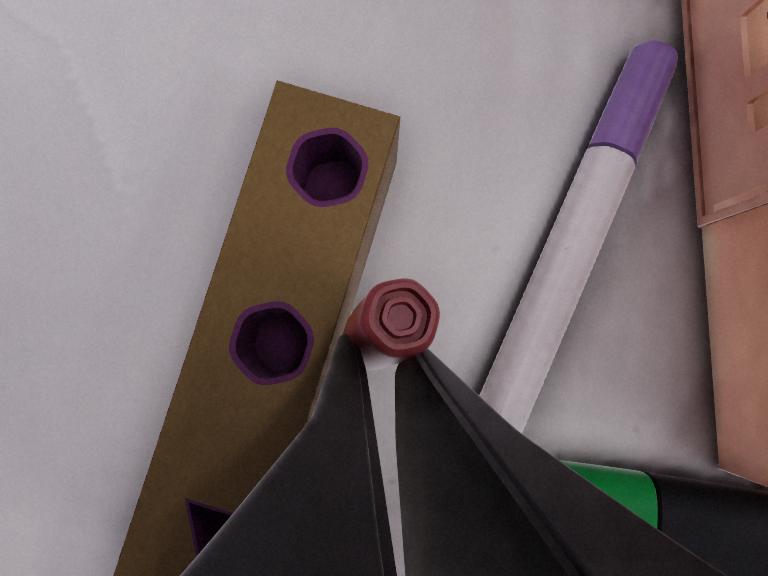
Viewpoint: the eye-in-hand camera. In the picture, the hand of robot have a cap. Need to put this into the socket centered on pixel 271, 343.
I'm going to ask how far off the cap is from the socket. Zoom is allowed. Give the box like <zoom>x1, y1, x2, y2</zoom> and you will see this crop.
<zoom>160, 146, 590, 576</zoom>
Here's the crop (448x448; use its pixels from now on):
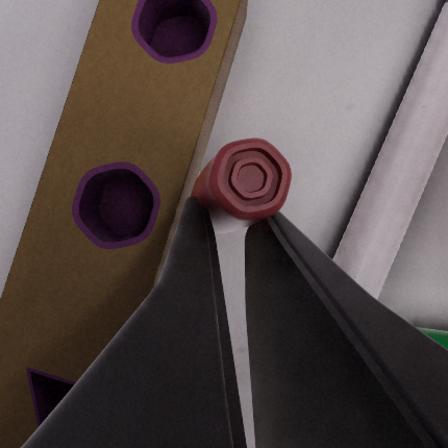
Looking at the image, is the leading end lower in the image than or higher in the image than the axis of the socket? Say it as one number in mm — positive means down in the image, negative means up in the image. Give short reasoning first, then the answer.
Leading end at (223, 200), socket at (116, 205)
Gap along the axis ≈ 3.4 mm
Pushed straight in, it lands at (223, 200)
Its miss has a component of 5.1 px up in the image
Scale that way ≈ 5.19 px/mm
Offset = 5.1 / 5.19 = 1.0 mm
Final answer: -1.0
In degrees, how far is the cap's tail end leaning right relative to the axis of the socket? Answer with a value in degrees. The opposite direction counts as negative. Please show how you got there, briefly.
Leading end at (223, 200)
30 mm back along its center line: (252, 177)
If it were straight, that would be at (220, 199)
The difference has a component of 31.6 px right
At about 7.21 px/mm, that's 31.6 / 7.21 = 4.4 mm
Its tail end leans asin(4.4 / 30) = 8° that way, so its leading end points left
Final answer: +8
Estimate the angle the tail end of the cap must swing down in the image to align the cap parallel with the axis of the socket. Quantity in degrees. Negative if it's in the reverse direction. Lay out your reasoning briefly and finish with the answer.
Leading end at (223, 200)
30 mm back along its center line: (252, 177)
If it were straight, that would be at (220, 199)
The difference has a component of 22.4 px up in the image
At about 7.23 px/mm, that's 22.4 / 7.23 = 3.1 mm
Its tail end leans asin(3.1 / 30) = 6° that way, so its leading end points down in the image
Final answer: +6
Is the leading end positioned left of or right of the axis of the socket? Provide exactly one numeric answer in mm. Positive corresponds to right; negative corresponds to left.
+20.7
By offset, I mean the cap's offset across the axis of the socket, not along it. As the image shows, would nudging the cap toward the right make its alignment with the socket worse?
Yes
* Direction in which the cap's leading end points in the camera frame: [-0.15, 0.19, 0.97]
